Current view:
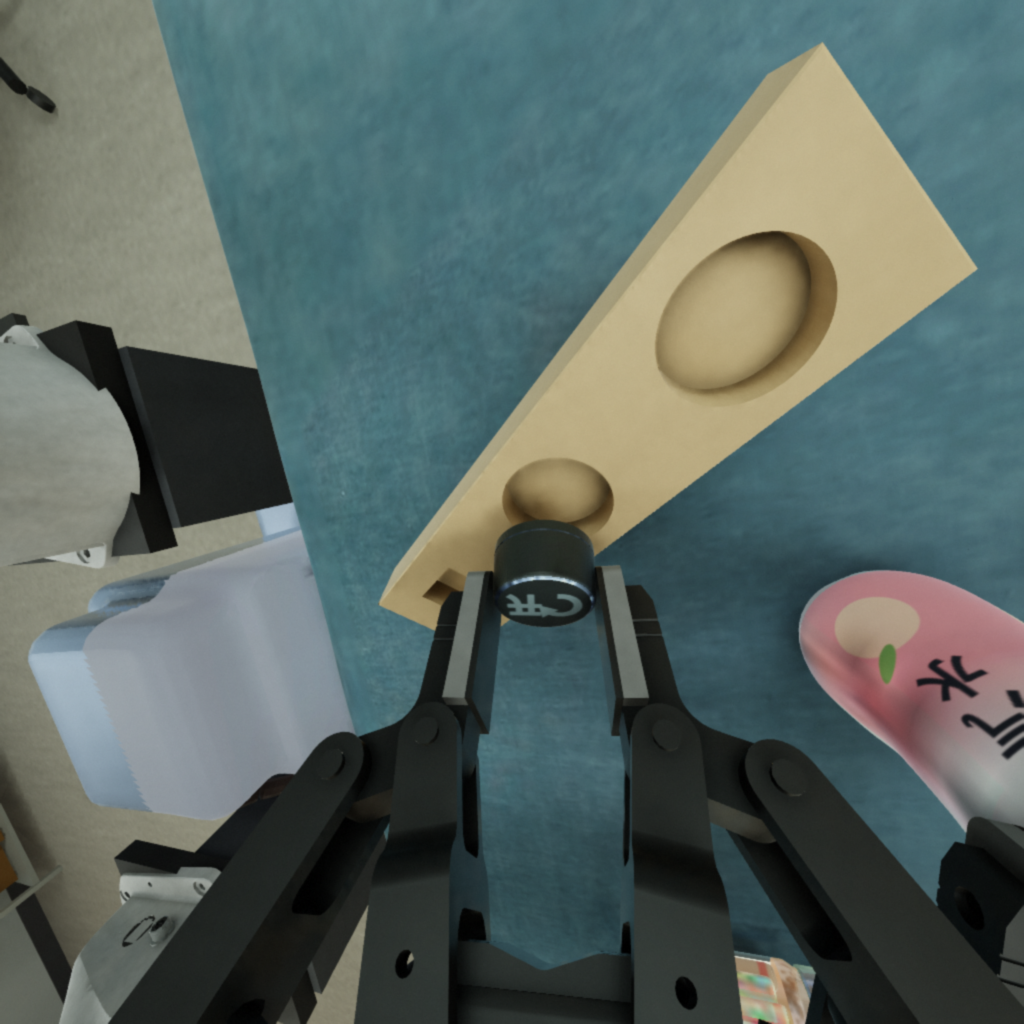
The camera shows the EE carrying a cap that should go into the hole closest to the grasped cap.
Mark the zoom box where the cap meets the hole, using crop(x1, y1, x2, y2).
crop(460, 400, 720, 660)
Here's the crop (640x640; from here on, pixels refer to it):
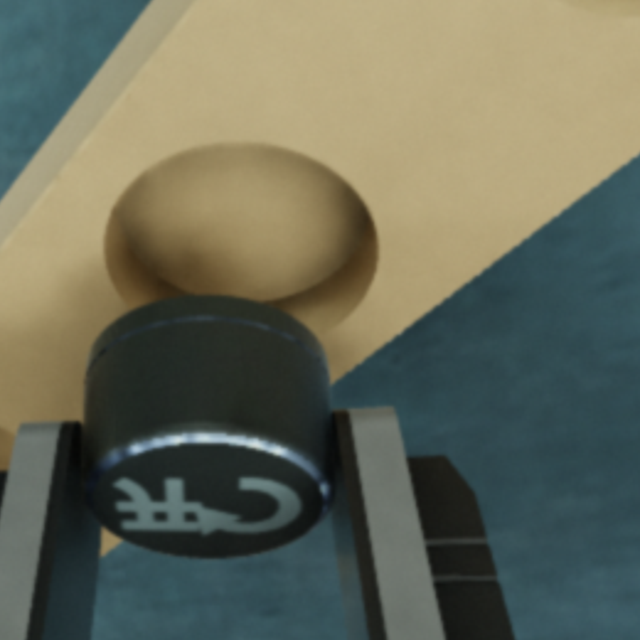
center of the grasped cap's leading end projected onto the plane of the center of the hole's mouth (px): (211, 298)
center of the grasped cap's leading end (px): (206, 372)

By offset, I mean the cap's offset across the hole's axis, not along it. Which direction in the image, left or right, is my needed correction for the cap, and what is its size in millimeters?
Right, 3 mm

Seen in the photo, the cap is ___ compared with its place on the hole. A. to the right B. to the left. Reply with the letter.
B
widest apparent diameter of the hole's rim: 275 px
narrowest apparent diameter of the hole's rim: 211 px
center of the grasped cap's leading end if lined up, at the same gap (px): (234, 331)
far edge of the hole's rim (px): (230, 354)
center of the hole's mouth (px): (238, 258)

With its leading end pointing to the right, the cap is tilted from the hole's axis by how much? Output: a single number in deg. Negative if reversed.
-4

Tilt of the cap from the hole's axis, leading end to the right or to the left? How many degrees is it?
4° left
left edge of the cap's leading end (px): (86, 369)

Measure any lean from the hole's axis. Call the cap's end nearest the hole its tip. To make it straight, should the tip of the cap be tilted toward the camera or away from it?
The tip should be tilted 6° away from the camera.

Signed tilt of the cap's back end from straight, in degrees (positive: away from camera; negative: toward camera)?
+6°

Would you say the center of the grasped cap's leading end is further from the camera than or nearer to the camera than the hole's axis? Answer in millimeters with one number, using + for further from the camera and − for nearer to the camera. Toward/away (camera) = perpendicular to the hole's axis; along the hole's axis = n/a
8

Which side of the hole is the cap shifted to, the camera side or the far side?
The far side, 8 mm.
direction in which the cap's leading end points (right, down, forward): [0.05, -0.73, 0.68]
